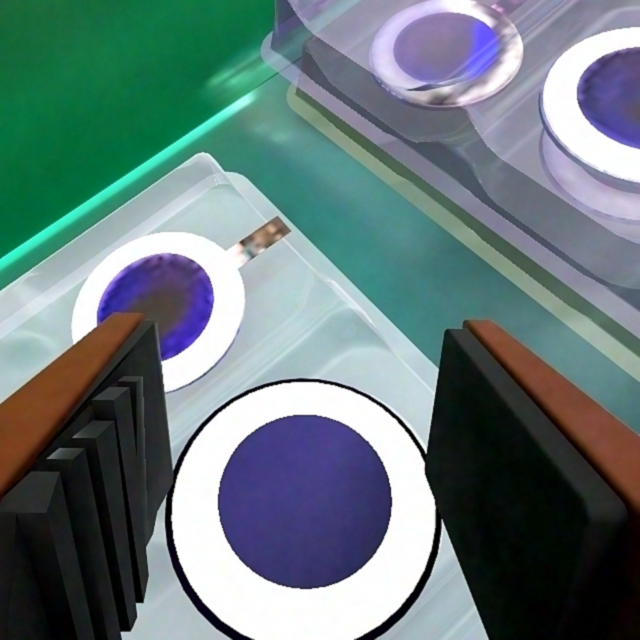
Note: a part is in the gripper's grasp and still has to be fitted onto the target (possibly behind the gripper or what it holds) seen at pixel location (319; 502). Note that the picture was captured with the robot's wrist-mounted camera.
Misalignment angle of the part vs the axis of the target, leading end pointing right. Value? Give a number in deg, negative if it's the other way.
-10
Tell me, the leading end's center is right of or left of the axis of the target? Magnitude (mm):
left, 0.4 mm
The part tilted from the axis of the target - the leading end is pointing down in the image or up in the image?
down
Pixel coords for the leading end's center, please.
(305, 497)
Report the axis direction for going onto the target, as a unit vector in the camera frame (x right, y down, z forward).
[0.12, 0.39, 0.91]
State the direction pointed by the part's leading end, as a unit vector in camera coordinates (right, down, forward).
[-0.06, 0.65, 0.76]
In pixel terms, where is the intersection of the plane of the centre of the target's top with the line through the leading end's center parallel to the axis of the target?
(317, 501)
